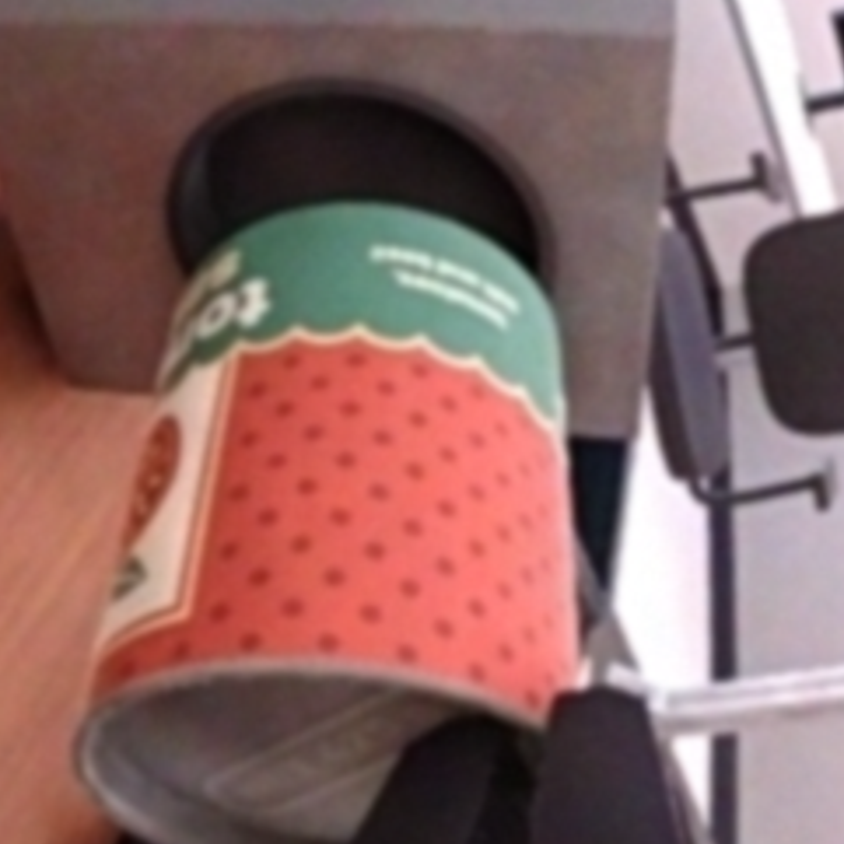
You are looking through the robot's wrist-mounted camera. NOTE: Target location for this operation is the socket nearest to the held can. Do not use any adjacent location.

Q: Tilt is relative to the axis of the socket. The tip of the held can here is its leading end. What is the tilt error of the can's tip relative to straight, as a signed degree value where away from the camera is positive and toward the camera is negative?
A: +3°

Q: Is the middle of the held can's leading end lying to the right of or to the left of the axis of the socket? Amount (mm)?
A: right, 7.1 mm

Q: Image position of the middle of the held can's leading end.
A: [365, 354]

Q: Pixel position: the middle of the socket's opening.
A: [355, 249]

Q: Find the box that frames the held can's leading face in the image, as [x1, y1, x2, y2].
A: [175, 201, 557, 478]

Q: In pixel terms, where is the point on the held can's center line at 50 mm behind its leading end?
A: [342, 600]

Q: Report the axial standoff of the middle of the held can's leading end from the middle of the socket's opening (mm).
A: 26.1 mm

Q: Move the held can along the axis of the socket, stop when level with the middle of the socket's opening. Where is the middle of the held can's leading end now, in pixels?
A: [393, 256]

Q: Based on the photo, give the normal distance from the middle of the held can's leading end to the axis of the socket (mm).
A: 7.2 mm
